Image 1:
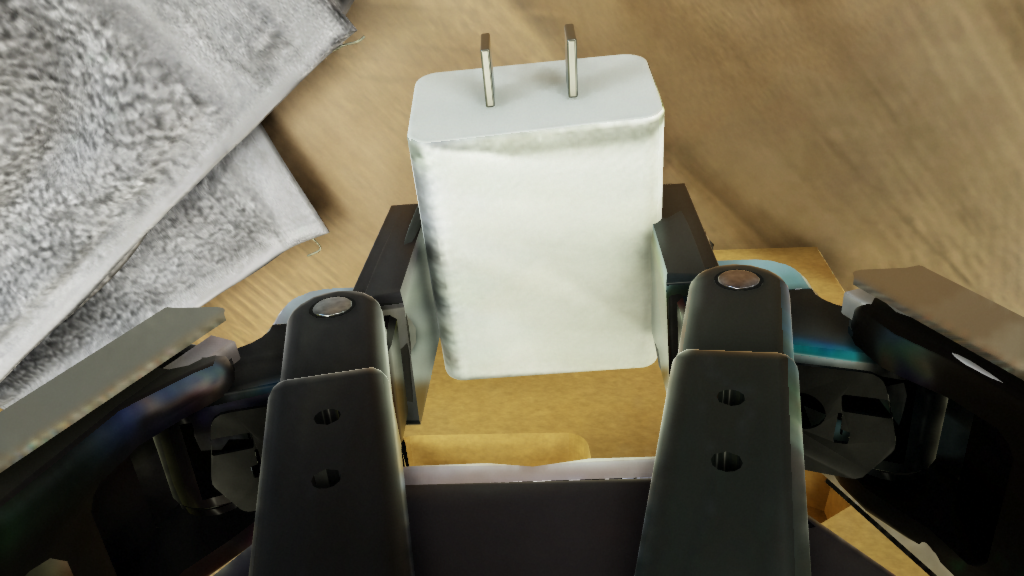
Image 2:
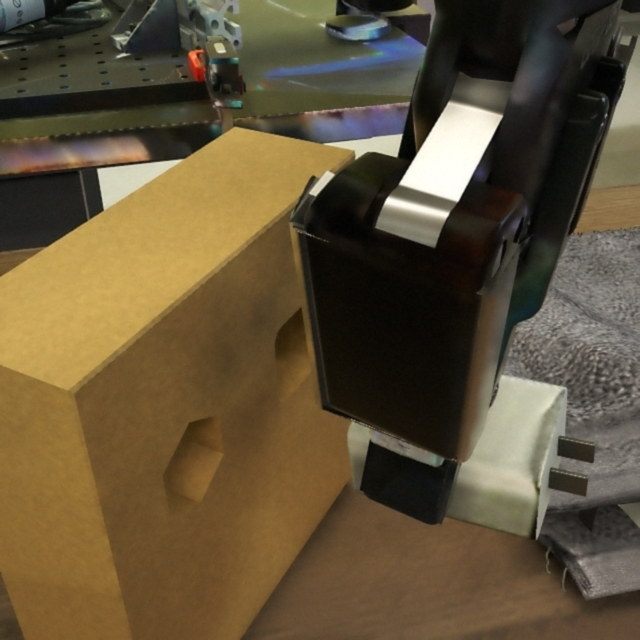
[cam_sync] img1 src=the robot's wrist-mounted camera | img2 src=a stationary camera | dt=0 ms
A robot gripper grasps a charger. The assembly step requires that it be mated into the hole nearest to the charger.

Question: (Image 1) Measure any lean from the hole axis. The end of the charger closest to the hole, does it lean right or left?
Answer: It leans right.

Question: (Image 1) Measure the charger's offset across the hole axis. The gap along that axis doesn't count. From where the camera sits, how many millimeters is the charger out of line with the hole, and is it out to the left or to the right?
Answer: 11.7 mm, to the right

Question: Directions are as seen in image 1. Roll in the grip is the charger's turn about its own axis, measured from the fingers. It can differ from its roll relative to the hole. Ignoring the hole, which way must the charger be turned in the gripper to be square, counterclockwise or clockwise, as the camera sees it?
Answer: It must be turned clockwise in the gripper.

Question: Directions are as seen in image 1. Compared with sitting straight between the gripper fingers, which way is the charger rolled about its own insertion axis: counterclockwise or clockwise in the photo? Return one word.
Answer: counterclockwise

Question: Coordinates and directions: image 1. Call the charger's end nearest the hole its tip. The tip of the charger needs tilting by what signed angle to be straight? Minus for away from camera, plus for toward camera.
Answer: +5°

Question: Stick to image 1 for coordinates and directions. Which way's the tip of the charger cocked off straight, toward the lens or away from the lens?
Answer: Away

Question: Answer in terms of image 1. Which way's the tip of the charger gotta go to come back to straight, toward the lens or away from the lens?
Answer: Toward

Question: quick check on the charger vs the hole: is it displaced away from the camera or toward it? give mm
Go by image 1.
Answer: away from the camera, 13.3 mm

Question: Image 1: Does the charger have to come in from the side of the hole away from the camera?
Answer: Yes

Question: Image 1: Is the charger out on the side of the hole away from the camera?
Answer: Yes
